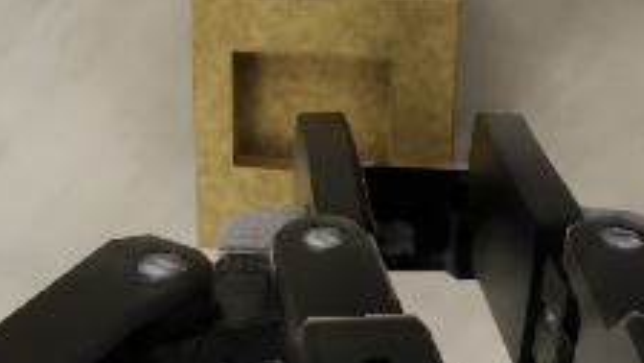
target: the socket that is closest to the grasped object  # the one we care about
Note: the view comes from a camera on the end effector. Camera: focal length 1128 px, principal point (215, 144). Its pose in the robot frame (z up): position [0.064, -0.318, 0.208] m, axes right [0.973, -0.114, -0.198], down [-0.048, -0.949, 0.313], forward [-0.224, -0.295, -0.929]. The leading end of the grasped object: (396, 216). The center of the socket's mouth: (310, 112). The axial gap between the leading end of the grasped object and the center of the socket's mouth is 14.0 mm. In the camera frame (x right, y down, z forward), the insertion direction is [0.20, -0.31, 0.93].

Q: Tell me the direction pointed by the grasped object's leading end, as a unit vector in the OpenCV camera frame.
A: [-0.02, -0.12, 0.99]
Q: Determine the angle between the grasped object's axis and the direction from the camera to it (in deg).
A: 14°
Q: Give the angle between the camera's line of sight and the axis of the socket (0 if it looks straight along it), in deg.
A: 18°
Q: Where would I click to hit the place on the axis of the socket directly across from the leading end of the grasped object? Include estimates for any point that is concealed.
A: (299, 138)
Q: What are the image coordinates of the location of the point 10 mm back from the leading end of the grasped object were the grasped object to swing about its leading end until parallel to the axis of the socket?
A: (392, 241)
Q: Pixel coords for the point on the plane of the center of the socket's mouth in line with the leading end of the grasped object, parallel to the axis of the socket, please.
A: (400, 185)
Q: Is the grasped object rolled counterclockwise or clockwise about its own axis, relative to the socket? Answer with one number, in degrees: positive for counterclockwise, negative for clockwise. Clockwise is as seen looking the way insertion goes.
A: -1
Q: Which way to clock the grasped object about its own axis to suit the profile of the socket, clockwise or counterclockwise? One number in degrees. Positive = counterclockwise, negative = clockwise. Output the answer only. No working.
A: 1
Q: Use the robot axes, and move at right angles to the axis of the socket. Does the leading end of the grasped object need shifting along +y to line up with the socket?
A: yes
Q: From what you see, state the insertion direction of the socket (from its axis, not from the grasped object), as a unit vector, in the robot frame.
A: [0.00, 0.00, -1.00]
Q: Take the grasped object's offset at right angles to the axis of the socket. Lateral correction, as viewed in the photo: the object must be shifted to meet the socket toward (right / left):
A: Left
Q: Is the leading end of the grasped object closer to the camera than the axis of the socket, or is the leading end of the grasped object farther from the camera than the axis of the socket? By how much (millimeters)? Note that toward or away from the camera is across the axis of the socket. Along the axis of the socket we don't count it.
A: farther, 8.4 mm
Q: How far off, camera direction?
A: 8.4 mm too far from the camera.
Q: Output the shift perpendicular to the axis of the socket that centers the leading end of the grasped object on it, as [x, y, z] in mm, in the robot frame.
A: [-13.9, 13.4, 0.0]
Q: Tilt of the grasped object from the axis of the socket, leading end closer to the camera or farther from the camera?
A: farther
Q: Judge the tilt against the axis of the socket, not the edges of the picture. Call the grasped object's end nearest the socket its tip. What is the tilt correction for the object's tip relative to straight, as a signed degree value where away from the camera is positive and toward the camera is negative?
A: -14°
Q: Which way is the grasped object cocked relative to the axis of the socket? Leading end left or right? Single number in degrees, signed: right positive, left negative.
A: -9
